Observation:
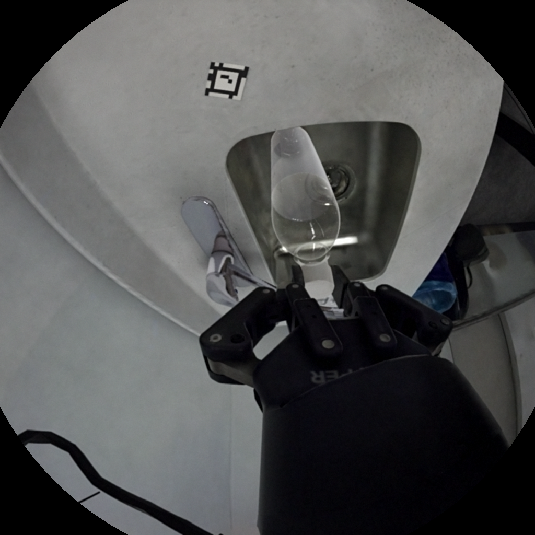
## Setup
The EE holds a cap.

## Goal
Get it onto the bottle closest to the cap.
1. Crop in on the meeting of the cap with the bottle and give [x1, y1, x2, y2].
[270, 230, 370, 330]
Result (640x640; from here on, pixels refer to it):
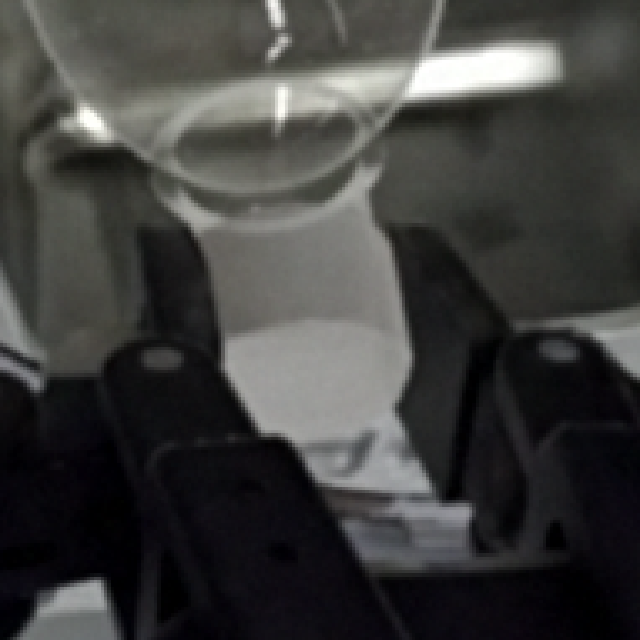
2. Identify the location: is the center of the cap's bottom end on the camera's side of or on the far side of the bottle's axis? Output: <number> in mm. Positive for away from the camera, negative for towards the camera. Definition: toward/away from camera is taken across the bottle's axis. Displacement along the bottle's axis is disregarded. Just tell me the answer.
0.0
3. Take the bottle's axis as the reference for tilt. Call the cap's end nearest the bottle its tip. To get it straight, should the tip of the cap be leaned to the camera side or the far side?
Lean it 4° to the camera side.
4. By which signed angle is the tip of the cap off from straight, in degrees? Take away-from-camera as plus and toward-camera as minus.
+4°
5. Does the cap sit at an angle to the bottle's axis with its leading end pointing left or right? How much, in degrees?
0°
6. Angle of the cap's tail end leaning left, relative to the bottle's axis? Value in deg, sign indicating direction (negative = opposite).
0
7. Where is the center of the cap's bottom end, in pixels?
(283, 275)
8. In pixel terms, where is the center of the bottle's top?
(269, 168)
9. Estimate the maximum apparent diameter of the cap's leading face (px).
224 px
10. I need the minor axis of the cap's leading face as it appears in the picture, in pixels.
131 px
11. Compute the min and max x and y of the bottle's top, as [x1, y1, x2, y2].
[150, 90, 385, 235]
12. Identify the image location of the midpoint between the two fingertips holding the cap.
(279, 285)
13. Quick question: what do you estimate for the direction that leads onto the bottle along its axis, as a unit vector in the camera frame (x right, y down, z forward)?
[0.01, -0.83, 0.56]
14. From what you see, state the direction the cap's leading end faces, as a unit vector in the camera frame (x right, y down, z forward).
[0.02, -0.79, 0.62]
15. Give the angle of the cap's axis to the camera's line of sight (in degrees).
54°
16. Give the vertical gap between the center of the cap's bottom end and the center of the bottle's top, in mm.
17.7 mm
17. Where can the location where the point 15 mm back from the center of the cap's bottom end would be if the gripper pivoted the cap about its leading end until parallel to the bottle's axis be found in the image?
(296, 375)
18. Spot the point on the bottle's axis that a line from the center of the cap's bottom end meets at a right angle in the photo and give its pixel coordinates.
(284, 274)
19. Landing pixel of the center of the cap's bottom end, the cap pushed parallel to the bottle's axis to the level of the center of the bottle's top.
(267, 168)
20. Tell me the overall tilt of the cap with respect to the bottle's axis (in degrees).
4°
